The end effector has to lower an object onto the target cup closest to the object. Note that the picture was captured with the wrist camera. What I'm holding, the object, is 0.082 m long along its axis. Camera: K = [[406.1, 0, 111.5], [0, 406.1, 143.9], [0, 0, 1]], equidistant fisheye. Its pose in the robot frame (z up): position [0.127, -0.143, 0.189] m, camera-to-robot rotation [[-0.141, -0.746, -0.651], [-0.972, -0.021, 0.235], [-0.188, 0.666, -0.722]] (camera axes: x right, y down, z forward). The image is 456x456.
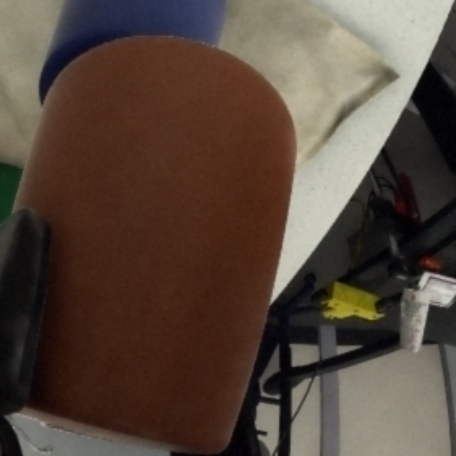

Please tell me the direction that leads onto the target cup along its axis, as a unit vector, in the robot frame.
[0.00, 0.00, -1.00]
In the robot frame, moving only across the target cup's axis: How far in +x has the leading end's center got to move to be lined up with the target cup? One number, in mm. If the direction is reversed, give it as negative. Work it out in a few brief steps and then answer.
Move right ≈ -18.3 mm, along [-0.26, -0.97, 0.00]
Move away from the camera ≈ -1.4 mm, along [-0.97, 0.26, 0.00]
x: -18.3 × -0.26 + -1.4 × -0.97 = 6.1 mm
Answer: 6.1
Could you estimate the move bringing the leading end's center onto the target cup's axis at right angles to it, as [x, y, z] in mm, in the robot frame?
[6.0, 17.3, 0.0]
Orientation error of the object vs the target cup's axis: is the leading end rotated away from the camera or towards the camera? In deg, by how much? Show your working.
Leading end at [166, 146]
50 mm back along its center line: [130, 299]
If it were straight, that would be at [143, 296]
The difference has a component of 6.8 px away from the camera
At about 1.91 px/mm, that's 6.8 / 1.91 = 3.6 mm
Its rear end leans asin(3.6 / 50) = 4° that way, so its leading end points towards the camera
Answer: 4 deg towards
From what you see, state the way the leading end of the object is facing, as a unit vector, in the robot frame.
[0.05, -0.07, -1.00]
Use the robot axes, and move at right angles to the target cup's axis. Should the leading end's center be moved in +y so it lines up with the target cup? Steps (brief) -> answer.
Move right ≈ -18.3 mm, along [-0.26, -0.97, 0.00]
Move away from the camera ≈ -1.4 mm, along [-0.97, 0.26, 0.00]
y: -18.3 × -0.97 + -1.4 × 0.26 = 17.4 mm
Answer: yes
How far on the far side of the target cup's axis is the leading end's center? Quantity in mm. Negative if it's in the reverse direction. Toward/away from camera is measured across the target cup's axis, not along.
1.4
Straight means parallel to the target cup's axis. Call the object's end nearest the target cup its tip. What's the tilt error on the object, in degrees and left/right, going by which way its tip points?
3° right
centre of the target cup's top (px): [115, 108]
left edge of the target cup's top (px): [37, 92]
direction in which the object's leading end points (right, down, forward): [0.25, -0.70, 0.67]
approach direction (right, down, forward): [0.19, -0.67, 0.72]
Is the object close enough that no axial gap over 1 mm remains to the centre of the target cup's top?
no
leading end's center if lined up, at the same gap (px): [108, 130]
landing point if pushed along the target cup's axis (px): [169, 123]
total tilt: 5 deg
